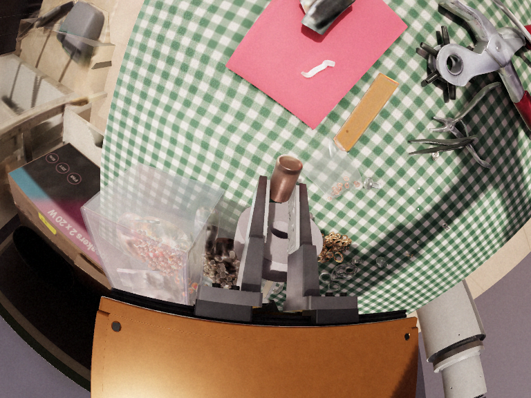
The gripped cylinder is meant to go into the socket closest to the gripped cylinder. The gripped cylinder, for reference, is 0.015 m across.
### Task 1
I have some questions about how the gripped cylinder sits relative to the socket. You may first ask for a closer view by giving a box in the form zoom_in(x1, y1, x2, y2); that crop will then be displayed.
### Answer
zoom_in(210, 140, 340, 270)
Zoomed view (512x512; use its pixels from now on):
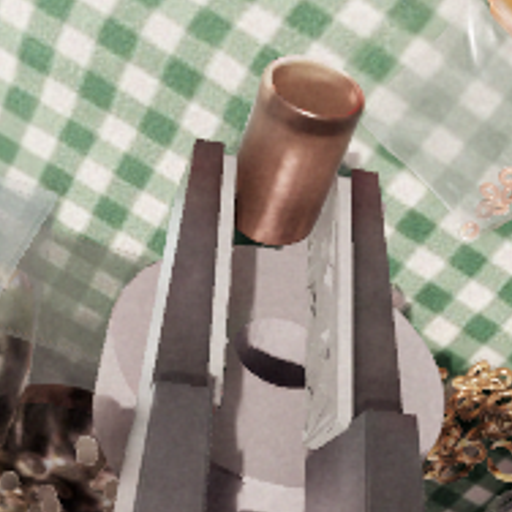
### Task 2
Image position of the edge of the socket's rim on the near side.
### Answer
(272, 384)
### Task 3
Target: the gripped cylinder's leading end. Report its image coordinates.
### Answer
(267, 214)
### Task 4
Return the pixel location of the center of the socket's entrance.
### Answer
(283, 352)
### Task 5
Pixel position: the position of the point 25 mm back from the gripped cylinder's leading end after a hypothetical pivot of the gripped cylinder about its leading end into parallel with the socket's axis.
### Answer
(313, 74)
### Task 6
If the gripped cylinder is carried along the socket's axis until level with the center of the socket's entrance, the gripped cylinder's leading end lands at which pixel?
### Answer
(222, 349)
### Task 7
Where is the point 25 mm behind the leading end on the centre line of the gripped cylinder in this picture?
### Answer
(314, 89)
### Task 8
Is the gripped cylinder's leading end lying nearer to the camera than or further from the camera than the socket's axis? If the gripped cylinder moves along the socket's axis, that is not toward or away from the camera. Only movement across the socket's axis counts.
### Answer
nearer
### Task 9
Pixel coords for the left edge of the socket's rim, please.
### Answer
(236, 335)
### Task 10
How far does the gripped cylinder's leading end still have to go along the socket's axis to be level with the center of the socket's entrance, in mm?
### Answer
29.8 mm
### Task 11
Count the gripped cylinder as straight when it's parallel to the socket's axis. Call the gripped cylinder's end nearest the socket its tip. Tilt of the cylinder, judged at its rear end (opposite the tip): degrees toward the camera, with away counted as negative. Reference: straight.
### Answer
9°
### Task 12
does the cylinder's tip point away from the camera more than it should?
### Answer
yes
